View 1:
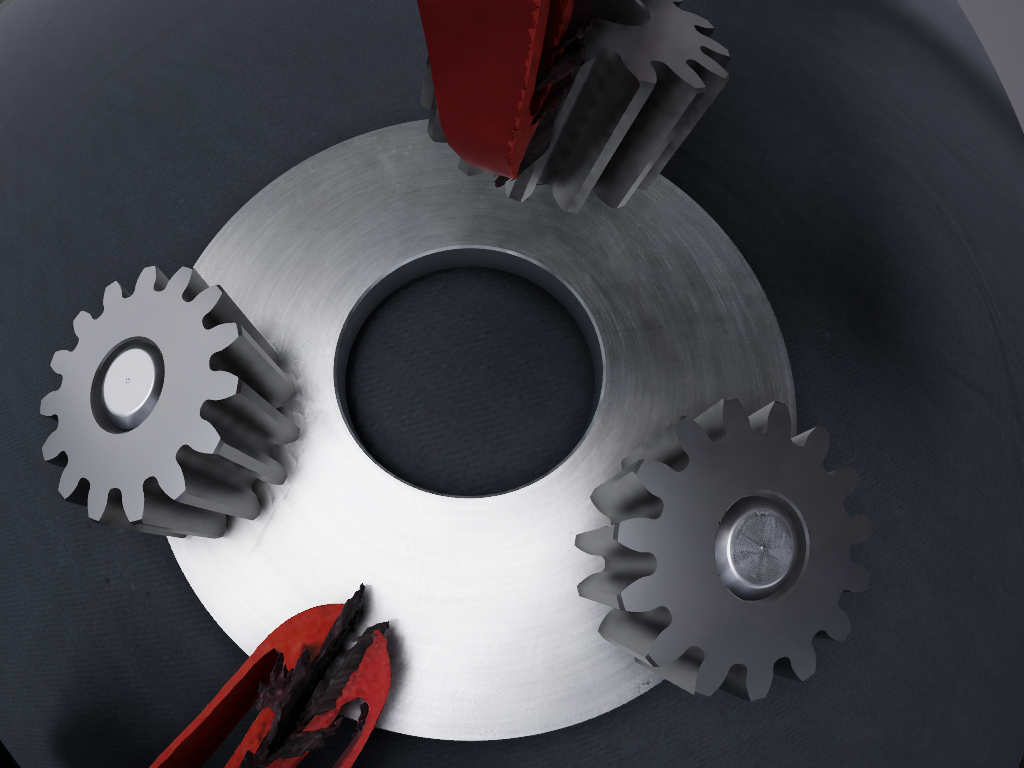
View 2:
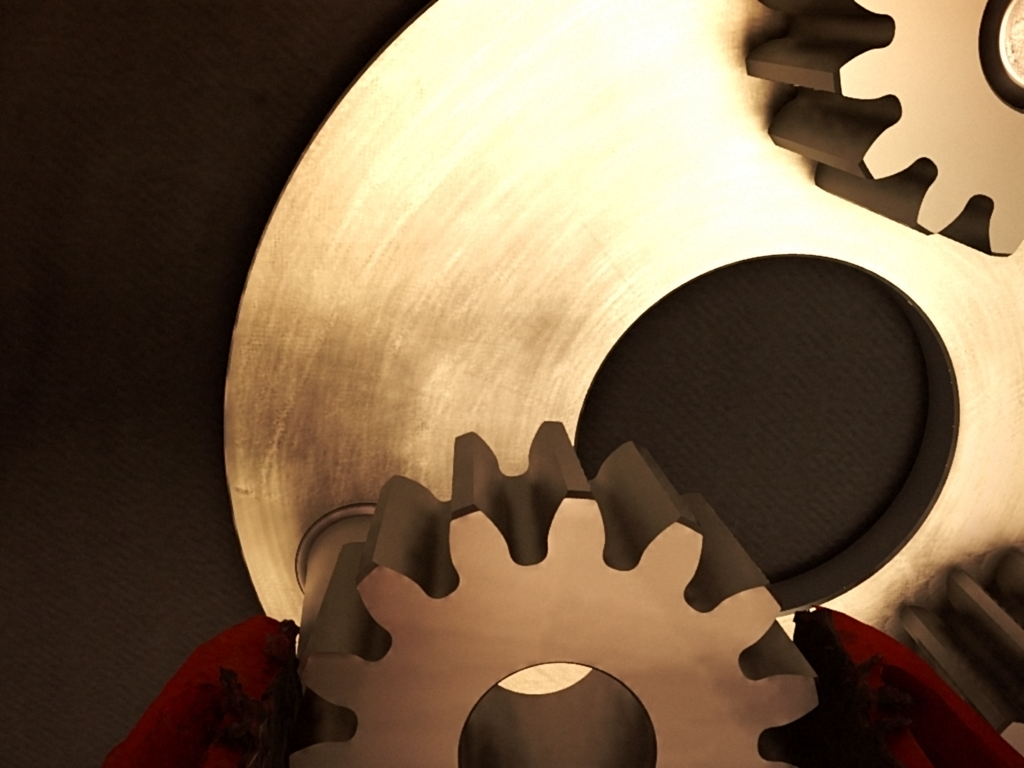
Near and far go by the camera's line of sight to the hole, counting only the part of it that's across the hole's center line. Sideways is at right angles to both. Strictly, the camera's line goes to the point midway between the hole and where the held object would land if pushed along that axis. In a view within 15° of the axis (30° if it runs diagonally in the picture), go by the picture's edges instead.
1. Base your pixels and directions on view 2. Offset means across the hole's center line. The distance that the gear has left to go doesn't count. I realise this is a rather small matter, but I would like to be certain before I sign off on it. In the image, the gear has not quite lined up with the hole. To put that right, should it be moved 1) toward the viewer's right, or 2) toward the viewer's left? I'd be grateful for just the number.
1
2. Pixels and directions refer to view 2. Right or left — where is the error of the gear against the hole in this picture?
Left
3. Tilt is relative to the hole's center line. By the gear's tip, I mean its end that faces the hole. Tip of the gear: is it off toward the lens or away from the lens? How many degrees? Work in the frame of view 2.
Away from the lens, 10.6°
